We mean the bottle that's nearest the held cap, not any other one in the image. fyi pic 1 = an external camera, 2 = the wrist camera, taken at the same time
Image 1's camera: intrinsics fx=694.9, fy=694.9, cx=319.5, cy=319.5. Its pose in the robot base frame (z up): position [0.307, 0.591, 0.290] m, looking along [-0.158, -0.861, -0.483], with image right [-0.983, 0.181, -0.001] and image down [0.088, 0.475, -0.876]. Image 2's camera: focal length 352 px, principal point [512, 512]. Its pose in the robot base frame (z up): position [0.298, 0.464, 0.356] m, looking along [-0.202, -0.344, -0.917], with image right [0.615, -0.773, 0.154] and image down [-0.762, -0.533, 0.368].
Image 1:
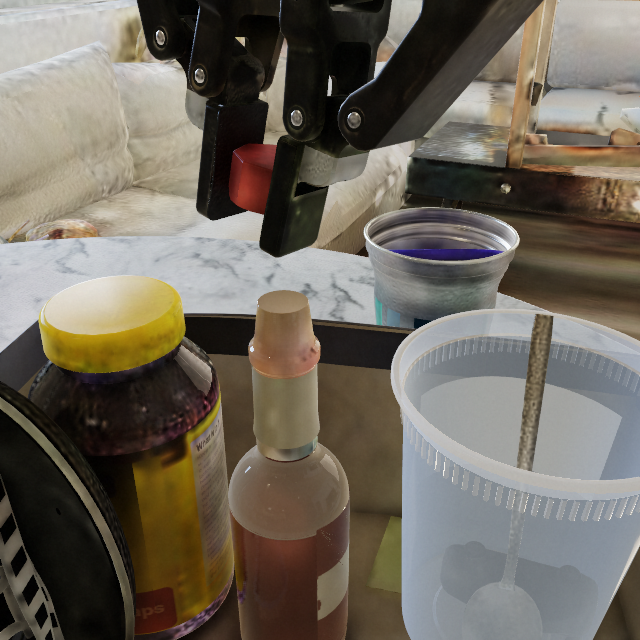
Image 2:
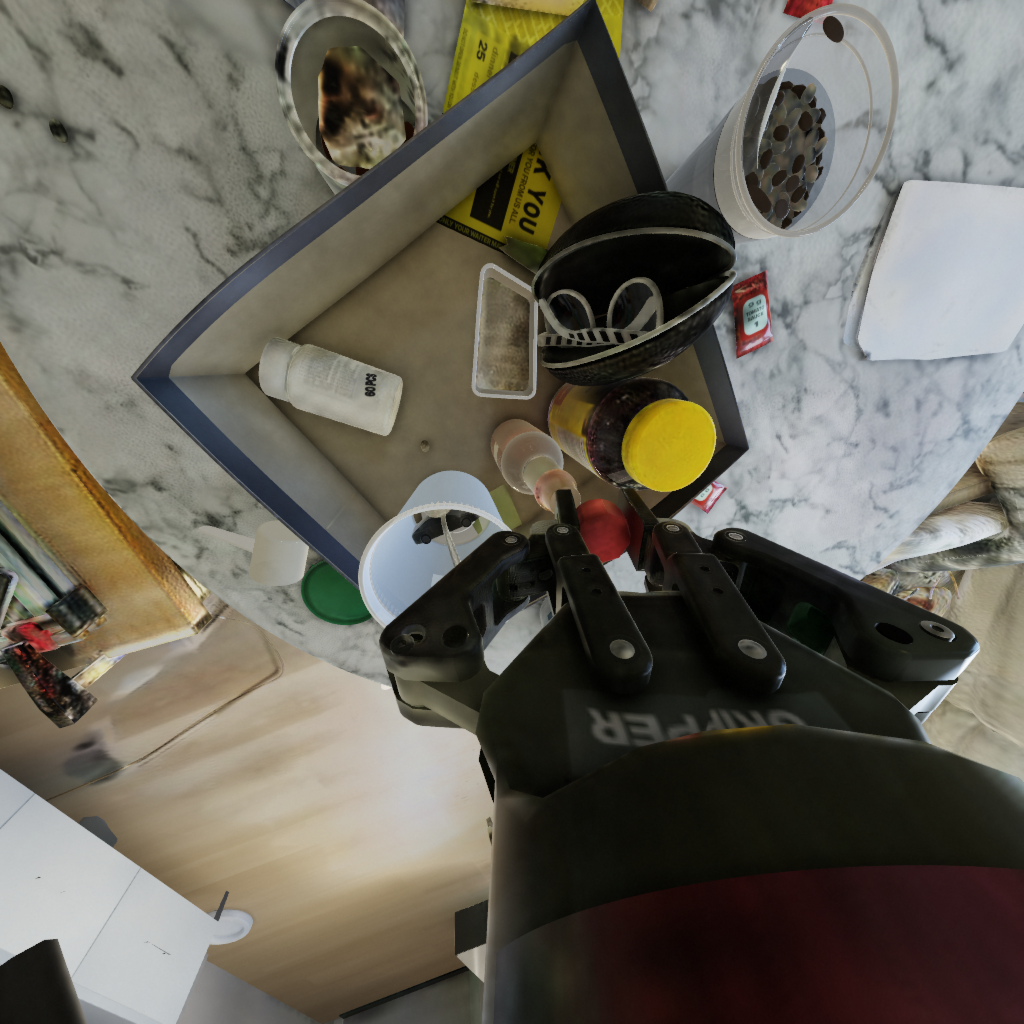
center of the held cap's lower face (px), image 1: [266, 199]
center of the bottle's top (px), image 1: [282, 301]
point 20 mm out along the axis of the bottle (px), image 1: [281, 248]
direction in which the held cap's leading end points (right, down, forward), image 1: [-0.19, 0.83, 0.52]
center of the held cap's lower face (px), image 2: [595, 523]
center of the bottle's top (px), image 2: [565, 502]
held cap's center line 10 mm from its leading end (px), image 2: [600, 534]
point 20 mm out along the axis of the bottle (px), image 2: [577, 515]
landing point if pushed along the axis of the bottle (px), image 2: [570, 496]
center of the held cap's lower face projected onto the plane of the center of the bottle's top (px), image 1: [270, 301]
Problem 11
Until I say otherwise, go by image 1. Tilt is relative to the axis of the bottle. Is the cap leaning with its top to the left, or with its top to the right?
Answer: Top to the right
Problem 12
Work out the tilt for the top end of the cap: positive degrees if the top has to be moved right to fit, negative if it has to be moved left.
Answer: -11°
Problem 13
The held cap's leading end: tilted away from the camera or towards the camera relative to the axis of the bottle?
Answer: away
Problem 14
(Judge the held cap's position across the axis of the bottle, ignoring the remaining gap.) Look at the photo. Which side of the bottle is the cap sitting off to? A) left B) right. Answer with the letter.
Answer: A
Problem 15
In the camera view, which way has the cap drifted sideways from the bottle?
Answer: To the left
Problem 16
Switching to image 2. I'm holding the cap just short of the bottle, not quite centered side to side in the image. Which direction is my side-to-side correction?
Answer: Leftward.
